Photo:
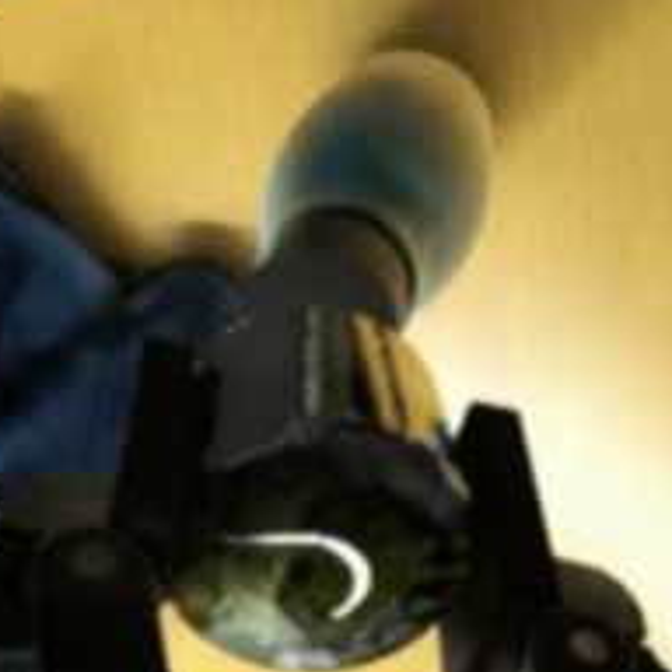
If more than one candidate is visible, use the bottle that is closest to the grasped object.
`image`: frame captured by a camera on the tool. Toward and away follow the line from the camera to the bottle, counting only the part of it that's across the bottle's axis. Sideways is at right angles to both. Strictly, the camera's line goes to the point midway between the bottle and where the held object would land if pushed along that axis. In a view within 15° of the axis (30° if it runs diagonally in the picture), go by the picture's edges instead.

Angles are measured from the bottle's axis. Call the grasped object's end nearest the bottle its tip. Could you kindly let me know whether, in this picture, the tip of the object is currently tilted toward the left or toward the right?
The tip is tilted toward the left.
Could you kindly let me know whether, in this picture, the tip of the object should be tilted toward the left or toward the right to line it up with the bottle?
The tip should be tilted toward the right.
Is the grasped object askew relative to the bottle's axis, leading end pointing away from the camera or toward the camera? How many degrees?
3 deg toward
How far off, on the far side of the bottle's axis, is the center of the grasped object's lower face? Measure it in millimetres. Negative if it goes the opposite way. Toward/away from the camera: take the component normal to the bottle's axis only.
-13.5
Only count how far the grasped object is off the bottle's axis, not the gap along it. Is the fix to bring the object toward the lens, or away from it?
Away from the lens, 13.5 mm.
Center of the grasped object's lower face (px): (304, 429)
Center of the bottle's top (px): (315, 327)
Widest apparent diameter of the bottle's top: 165 px
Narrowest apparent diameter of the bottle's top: 152 px
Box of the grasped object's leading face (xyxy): [165, 304, 442, 540]
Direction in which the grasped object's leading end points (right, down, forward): [-0.05, -0.56, 0.82]
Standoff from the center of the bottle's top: 74.4 mm
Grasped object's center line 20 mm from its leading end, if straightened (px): (279, 494)
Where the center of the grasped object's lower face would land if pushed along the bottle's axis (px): (364, 280)
